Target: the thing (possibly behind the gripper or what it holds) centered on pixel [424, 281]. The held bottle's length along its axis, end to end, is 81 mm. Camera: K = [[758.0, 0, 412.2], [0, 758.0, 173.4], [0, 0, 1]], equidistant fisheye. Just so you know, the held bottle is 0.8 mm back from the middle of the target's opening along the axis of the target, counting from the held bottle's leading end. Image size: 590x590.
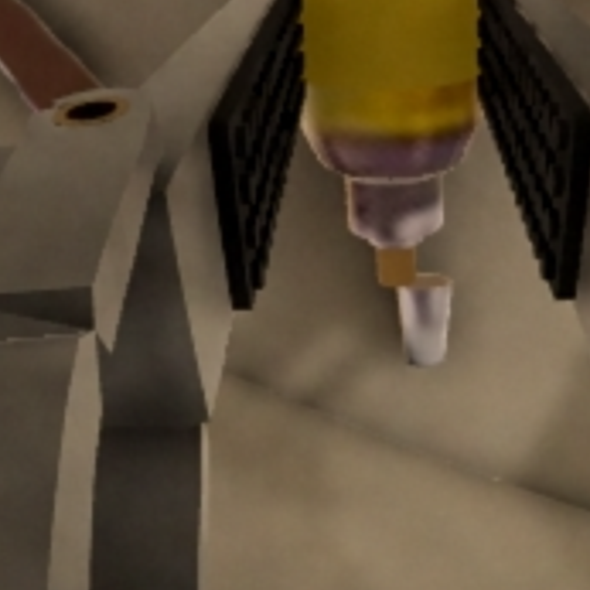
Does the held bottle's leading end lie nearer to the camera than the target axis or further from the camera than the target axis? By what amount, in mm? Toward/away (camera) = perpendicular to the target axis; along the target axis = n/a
nearer, 0.2 mm
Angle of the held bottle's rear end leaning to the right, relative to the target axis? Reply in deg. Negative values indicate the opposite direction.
-1
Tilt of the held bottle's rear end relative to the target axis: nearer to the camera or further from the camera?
nearer
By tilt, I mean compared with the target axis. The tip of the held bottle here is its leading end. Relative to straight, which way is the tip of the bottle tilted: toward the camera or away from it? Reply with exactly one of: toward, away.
away
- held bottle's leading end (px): [397, 278]
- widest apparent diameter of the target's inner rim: 45 px
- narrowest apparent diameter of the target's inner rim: 13 px
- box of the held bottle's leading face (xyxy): [378, 270, 416, 287]
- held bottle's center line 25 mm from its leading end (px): [393, 154]
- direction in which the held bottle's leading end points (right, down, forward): [0.02, 0.94, 0.33]
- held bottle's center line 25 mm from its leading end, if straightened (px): [394, 149]
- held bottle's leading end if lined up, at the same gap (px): [424, 277]
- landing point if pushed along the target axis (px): [397, 282]
